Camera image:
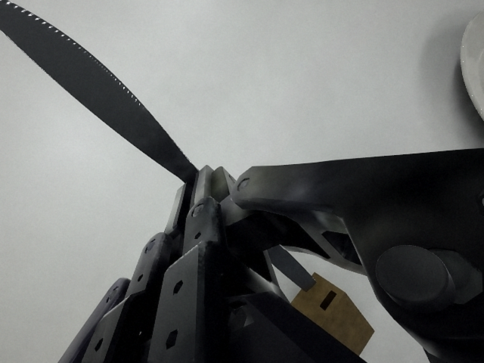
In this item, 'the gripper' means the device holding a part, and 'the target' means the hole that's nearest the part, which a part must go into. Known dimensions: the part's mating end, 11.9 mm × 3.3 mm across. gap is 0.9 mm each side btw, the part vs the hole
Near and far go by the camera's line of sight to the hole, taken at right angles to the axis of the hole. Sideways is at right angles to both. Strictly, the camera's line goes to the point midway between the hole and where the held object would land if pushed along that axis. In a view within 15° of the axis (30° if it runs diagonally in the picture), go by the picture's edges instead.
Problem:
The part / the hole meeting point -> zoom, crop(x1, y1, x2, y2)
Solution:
crop(250, 230, 350, 330)
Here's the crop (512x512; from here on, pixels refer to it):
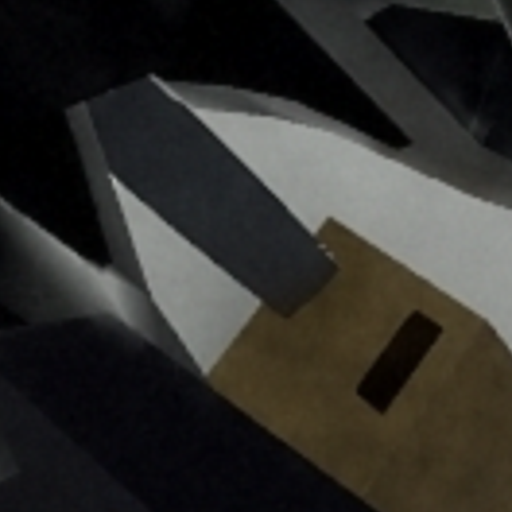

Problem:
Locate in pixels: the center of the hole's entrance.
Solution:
(398,360)

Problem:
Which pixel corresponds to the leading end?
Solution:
(309,287)

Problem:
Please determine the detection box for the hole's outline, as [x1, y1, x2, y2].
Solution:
[353, 307, 444, 415]

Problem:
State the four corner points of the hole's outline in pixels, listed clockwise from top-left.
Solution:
(414,307), (444,328), (382,415), (353,391)

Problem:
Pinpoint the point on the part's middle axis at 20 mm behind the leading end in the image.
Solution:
(221,207)

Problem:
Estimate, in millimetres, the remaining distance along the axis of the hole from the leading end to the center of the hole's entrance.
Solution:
12.0 mm

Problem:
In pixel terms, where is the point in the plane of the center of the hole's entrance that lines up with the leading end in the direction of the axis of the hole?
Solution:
(349,334)

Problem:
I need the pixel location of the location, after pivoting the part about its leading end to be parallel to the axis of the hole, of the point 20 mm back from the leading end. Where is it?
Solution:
(235,201)

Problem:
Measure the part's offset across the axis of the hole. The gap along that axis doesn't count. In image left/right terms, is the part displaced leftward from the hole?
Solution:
Yes

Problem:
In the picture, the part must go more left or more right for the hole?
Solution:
More right

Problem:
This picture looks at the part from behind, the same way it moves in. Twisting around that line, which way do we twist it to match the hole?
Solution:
Counterclockwise.

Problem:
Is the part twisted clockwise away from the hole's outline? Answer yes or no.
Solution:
Yes

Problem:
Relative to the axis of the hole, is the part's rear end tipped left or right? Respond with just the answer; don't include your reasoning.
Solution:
Left

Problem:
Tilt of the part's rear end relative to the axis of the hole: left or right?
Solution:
Left

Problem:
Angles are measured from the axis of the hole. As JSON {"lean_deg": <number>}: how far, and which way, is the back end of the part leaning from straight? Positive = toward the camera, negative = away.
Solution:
{"lean_deg": -2}

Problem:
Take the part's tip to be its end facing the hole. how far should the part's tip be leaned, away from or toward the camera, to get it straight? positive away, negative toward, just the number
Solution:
+2°

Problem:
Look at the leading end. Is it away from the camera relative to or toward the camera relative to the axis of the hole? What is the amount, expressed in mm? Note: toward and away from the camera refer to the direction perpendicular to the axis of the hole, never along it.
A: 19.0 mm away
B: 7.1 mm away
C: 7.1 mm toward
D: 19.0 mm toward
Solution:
B
